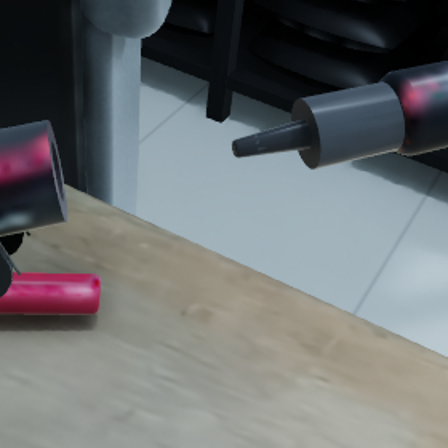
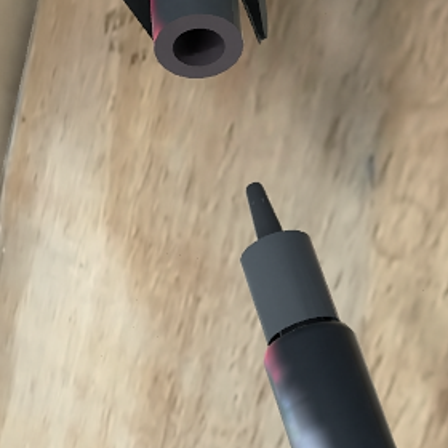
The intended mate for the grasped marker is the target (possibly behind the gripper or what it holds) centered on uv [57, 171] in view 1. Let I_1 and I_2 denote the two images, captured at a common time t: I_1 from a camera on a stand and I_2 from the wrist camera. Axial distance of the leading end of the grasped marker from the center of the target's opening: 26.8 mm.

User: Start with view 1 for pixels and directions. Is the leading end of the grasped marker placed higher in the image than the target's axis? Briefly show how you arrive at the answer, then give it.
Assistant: Leading end at (234, 149), target at (57, 171)
Gap along the axis ≈ 26.8 mm
Pushed straight in, it lands at (63, 183)
Its miss has a component of 13.5 px toward the bottom of the picture
Scale that way ≈ 6.66 px/mm
Offset = 13.5 / 6.66 = 2.0 mm
=> no
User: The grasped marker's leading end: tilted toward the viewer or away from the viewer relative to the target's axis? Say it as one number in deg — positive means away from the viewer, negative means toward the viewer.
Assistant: -11
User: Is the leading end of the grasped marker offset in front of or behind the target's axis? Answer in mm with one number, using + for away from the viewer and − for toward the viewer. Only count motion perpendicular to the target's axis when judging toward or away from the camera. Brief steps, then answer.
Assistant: View 1: leading end at (234, 149), target at (57, 171)
View 2: leading end at (253, 186), target at (198, 47)
Let g be the gap along the axis, d the offset away from view 1's camera, and s the offset downward in view 1
s ≈ 2.0 mm
In view 1 it looks 27.3 mm out along the axis: 1.0 g + 0.08 d = 27.3
In view 2 it looks 6.7 mm across the axis (right is positive): 1.0 d + 0.07 s = 6.7
Solving: g = 26.8 mm, d = 6.6 mm
=> 6.6
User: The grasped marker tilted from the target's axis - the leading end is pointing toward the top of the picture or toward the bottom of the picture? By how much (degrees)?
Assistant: down, 1 degree
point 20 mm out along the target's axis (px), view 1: (191, 144)
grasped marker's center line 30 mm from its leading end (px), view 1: (401, 113)
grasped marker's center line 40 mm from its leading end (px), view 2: (330, 410)
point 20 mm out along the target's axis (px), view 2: (208, 148)
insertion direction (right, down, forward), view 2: [-0.09, -0.95, 0.29]
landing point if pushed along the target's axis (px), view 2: (238, 50)
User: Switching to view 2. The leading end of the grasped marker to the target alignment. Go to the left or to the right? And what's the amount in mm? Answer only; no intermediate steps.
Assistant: left, 6.7 mm
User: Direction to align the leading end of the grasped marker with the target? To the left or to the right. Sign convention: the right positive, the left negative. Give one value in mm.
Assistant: -6.7
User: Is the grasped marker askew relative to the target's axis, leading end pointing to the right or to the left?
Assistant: left
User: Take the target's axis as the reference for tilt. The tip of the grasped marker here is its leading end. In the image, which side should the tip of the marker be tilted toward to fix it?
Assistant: Right
